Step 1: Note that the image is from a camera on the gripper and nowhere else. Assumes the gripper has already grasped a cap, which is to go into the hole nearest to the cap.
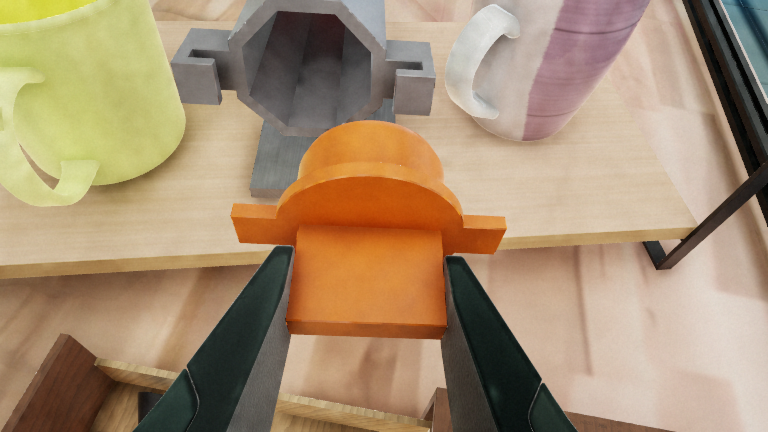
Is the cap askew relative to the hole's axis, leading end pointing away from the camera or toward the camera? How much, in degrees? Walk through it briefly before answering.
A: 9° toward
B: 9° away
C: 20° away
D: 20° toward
Leading end at (371, 168)
30 mm back along its center line: (368, 265)
If it were straight, that would be at (371, 253)
The difference has a component of 12.9 px away from the camera
At about 2.78 px/mm, that's 12.9 / 2.78 = 4.6 mm
Its back end leans asin(4.6 / 30) = 9° that way, so its leading end points toward the camera
Answer: A

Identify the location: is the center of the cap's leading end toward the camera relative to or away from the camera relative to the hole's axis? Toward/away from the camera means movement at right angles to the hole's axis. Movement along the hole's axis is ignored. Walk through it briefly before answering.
Leading end at (371, 168), hole at (309, 75)
Gap along the axis ≈ 38.6 mm
Pushed straight in, it lands at (372, 92)
Its miss has a component of 9.2 px away from the camera
Scale that way ≈ 2.76 px/mm
Offset = 9.2 / 2.76 = 3.3 mm
Answer: away

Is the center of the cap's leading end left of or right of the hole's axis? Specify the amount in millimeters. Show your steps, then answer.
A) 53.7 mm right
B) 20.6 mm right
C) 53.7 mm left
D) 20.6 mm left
Leading end at (371, 168), hole at (309, 75)
Gap along the axis ≈ 38.6 mm
Pushed straight in, it lands at (372, 92)
Its miss has a component of 64.1 px right
Scale that way ≈ 3.11 px/mm
Offset = 64.1 / 3.11 = 20.6 mm
Answer: B

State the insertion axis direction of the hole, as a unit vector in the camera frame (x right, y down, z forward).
[-0.02, -0.72, 0.70]

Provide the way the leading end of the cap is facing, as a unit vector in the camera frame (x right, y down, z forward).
[0.01, -0.81, 0.58]
